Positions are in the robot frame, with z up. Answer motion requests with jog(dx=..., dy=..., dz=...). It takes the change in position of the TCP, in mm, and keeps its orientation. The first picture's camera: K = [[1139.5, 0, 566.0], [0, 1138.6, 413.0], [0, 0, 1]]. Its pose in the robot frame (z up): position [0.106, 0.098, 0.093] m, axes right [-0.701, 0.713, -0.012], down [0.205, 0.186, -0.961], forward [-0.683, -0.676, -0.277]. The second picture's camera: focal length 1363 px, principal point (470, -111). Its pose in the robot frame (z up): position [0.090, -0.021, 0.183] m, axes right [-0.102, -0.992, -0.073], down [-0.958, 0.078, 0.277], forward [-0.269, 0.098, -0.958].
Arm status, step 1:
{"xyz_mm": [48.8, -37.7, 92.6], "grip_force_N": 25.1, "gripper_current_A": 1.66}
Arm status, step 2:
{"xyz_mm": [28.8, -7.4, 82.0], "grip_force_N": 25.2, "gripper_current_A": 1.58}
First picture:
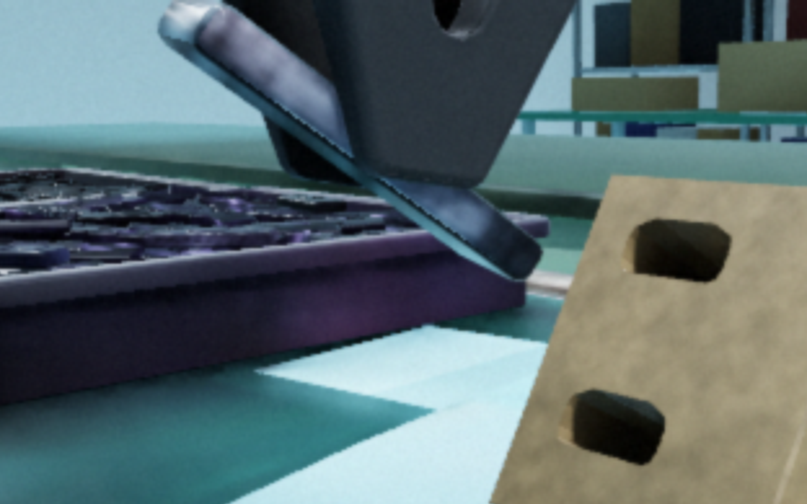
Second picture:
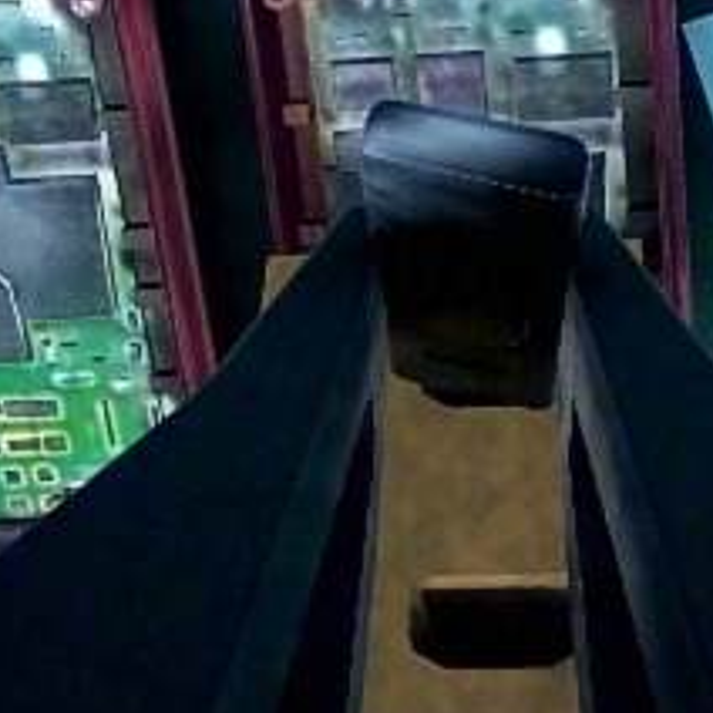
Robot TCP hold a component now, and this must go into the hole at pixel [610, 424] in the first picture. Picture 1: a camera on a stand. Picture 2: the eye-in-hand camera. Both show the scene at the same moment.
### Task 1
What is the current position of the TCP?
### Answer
[28.8, -7.4, 82.0]
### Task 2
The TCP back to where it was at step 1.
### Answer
jog(dx=20.0, dy=-30.3, dz=10.6)
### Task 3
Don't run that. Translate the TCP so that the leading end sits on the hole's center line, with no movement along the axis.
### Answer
jog(dx=6.5, dy=0.8, dz=-11.2)
